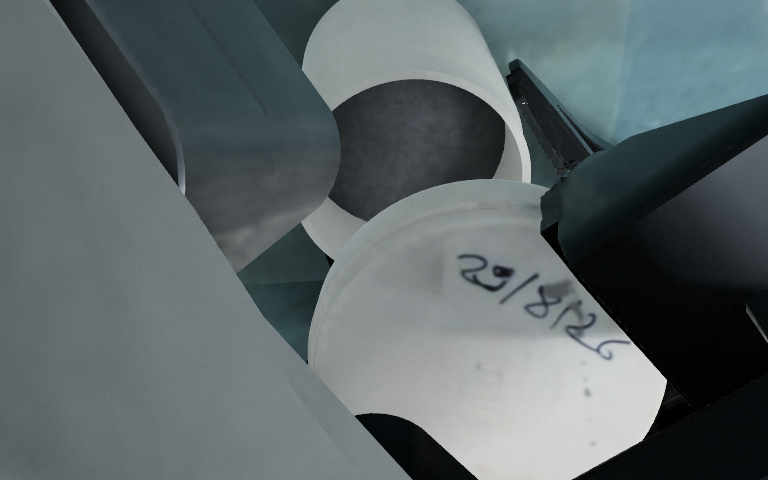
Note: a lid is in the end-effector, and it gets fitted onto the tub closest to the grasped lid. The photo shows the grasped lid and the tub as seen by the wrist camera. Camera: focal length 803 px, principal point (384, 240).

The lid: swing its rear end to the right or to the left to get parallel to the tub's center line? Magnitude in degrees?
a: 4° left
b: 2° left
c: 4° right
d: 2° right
c
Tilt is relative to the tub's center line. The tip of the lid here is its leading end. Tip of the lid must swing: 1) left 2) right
1
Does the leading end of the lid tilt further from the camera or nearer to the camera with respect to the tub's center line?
further
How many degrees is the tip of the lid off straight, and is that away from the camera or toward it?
8°, away from the camera
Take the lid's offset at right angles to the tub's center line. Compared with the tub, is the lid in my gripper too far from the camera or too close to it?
It's too far from the camera.
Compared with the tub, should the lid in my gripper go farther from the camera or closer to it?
It should go closer to the camera.
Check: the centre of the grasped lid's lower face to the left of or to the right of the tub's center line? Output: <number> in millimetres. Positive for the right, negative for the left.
8.6
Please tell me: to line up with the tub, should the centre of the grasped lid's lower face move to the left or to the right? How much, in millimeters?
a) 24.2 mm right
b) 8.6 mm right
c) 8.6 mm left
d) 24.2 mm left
c
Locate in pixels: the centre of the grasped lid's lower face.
(483, 333)
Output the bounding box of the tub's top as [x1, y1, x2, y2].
[292, 69, 531, 281]
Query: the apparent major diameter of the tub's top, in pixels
239
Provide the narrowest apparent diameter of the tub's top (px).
211
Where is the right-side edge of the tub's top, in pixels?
(531, 161)
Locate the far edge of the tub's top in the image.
(431, 280)
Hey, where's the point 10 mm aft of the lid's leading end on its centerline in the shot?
(486, 363)
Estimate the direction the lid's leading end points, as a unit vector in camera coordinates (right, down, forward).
[0.06, -0.43, 0.90]
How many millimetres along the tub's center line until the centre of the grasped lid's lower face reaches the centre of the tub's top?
39.9 mm
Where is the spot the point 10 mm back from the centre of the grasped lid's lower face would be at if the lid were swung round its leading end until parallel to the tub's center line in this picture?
(491, 369)
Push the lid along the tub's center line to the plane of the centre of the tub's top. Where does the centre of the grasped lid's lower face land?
(457, 222)
